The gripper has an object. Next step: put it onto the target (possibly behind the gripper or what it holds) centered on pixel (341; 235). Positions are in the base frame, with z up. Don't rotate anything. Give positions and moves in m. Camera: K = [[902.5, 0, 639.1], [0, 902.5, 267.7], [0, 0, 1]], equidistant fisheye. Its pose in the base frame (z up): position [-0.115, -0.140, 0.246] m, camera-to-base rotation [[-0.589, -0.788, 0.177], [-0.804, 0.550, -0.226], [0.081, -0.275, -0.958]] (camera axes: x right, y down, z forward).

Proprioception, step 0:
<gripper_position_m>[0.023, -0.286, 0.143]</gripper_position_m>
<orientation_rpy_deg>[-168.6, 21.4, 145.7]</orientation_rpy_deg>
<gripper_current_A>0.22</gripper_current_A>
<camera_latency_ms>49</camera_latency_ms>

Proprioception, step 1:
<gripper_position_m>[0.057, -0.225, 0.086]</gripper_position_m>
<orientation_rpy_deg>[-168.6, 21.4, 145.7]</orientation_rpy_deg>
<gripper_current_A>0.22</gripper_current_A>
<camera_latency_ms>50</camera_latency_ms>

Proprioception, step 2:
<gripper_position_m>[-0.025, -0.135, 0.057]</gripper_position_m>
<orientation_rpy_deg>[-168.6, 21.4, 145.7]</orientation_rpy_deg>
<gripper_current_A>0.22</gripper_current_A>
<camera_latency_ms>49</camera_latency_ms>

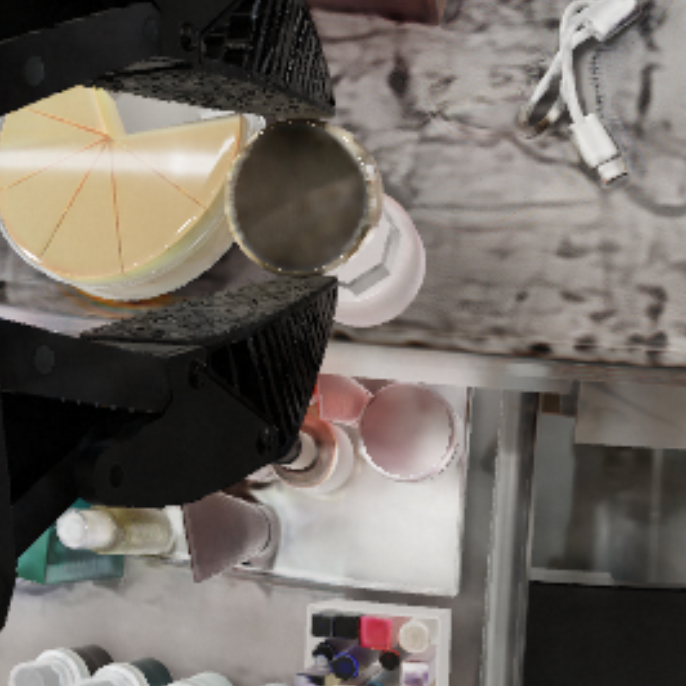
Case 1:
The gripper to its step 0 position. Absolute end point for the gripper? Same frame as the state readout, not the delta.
[0.023, -0.286, 0.143]

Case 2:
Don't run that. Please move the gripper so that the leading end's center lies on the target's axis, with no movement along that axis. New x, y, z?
[-0.024, -0.136, 0.057]
